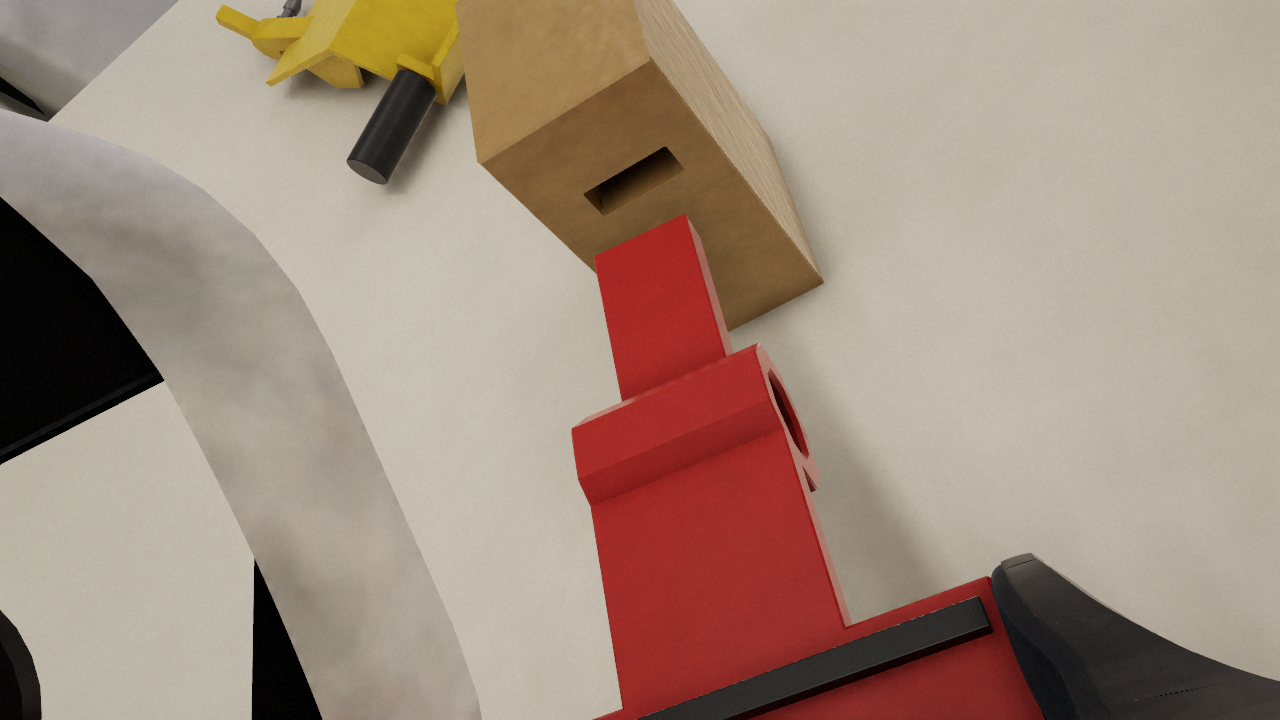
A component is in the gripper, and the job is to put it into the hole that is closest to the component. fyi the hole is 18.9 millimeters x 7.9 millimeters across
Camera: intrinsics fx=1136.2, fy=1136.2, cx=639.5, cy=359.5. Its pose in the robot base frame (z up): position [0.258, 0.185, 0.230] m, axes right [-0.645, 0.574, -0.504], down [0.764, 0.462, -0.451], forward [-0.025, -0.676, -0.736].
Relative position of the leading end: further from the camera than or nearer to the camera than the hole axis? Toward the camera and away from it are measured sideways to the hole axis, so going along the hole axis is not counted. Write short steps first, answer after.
Leading end at [646, 246], hole at [633, 182]
Gap along the axis ≈ 23.5 mm
Pushed straight in, it lands at [623, 157]
Its miss has a component of 26.7 px nearer to the camera
Scale that way ≈ 3.84 px/mm
Offset = 26.7 / 3.84 = 7.0 mm
Answer: Nearer
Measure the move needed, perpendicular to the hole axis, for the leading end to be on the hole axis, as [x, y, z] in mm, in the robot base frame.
[1.5, -0.9, -6.8]
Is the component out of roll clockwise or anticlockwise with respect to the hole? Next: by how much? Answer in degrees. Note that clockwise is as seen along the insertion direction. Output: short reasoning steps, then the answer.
Across its leading end, its midline runs from [601, 267] to [692, 225]
Matched to the hole, that would run from [604, 270] to [690, 221]
So it's rolled about 6° clockwise
Answer: Clockwise, 6°
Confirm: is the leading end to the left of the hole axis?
Yes
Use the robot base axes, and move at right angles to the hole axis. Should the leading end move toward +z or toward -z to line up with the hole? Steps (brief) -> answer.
Move to the right ≈ 0.7 mm, along [-0.81, 0.46, -0.35]
Move further from the camera ≈ 7.0 mm, along [0.31, -0.17, -0.94]
z: 0.7 × -0.35 + 7.0 × -0.94 = -6.8 mm
Answer: -z
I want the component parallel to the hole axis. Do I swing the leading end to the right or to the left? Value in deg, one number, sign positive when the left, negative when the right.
1
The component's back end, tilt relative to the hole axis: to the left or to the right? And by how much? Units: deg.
Left, 1°
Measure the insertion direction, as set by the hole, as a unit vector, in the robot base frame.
[-0.49, -0.87, 0.00]
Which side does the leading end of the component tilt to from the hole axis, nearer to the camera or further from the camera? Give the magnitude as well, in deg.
Further, 4°
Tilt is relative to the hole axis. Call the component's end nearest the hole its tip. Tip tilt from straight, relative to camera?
4° away from the camera.
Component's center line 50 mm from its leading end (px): [702, 475]
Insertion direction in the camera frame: [-0.18, -0.78, 0.60]
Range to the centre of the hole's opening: 22.2 cm
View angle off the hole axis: 44°
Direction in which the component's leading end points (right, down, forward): [-0.16, -0.74, 0.65]
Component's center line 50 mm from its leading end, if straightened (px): [708, 486]
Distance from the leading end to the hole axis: 7.0 mm
